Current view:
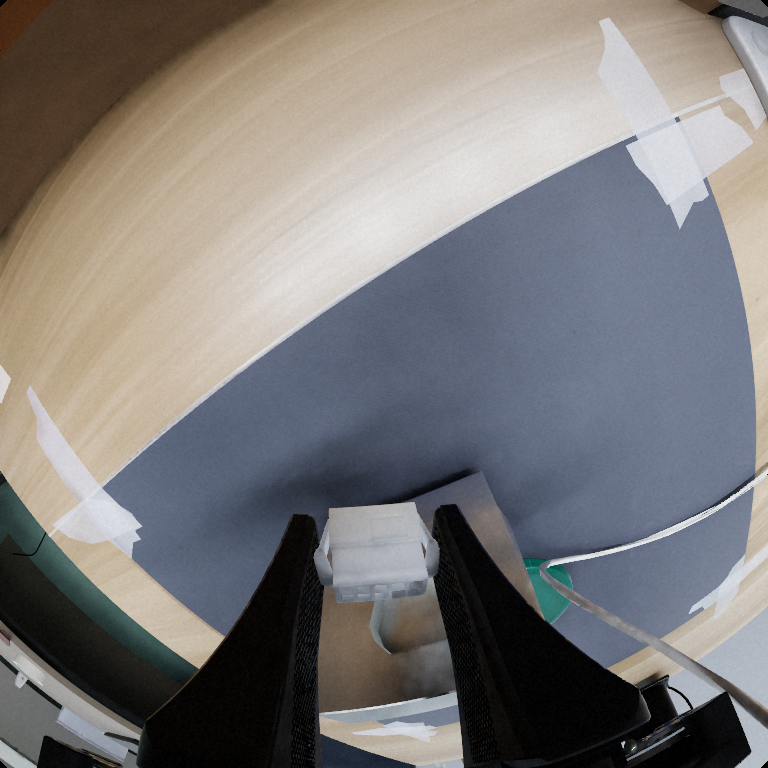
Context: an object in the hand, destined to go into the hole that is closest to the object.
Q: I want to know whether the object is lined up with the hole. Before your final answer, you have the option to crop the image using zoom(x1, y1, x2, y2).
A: zoom(270, 450, 490, 670)
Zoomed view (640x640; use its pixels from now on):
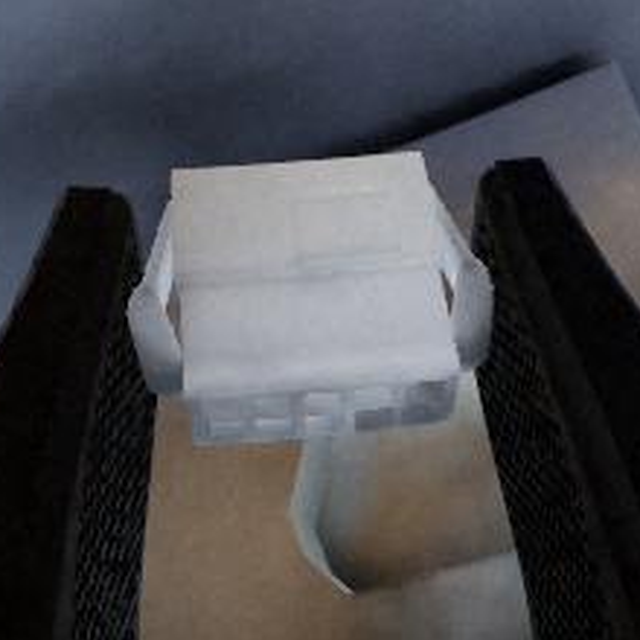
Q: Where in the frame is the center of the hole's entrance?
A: [434, 457]
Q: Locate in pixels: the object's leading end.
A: [310, 331]
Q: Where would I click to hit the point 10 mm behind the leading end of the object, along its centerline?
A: [309, 274]
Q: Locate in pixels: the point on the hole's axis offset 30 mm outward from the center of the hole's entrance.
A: [330, 350]
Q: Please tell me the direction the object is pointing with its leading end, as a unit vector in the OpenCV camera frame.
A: [0.00, 0.85, 0.52]
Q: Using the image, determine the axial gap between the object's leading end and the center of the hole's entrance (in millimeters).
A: 34
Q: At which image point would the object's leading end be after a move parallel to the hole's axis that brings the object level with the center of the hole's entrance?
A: [434, 458]
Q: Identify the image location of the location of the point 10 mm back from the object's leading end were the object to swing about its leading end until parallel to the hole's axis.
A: [263, 279]
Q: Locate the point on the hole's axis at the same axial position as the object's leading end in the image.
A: [311, 330]
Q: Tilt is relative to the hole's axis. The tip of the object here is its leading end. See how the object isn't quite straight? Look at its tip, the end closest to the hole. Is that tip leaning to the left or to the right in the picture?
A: Left
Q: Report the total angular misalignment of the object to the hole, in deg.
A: 24
